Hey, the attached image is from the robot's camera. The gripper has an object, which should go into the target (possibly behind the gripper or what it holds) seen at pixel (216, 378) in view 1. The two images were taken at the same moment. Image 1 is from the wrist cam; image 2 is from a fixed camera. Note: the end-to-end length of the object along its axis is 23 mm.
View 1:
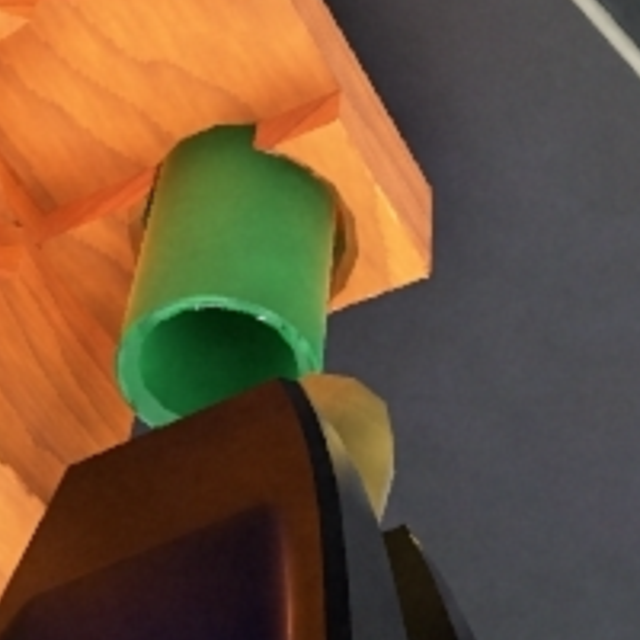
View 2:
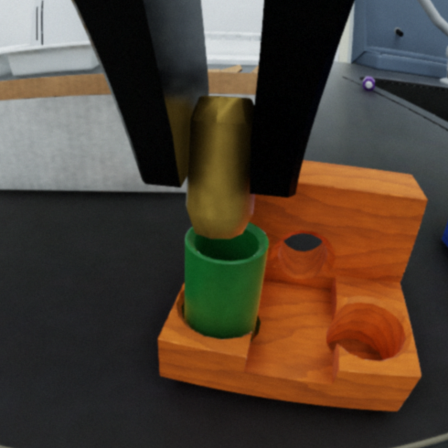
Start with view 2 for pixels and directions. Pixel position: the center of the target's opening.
(227, 237)
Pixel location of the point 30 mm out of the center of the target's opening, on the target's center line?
(234, 97)
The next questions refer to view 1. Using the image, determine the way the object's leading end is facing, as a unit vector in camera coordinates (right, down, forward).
[0.24, -0.72, 0.65]
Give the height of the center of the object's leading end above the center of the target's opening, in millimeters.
9.0 mm
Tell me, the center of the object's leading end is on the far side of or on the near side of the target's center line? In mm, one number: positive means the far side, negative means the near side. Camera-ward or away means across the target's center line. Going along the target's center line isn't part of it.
-6.9
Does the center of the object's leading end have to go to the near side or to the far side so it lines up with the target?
Far side
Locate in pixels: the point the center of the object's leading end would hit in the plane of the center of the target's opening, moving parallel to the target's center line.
(342, 333)
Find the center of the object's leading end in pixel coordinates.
(336, 406)
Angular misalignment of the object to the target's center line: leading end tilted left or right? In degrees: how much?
Right, 10°
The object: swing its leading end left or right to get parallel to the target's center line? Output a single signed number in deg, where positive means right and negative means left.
-10
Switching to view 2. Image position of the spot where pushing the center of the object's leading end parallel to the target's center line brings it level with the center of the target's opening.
(214, 272)
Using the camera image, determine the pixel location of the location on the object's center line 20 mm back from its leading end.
(224, 115)
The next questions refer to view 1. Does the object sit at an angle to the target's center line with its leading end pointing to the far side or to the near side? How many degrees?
Near side, 8°
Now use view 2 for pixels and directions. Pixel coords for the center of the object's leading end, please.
(217, 231)
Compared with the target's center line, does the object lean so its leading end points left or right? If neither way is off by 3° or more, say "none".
none
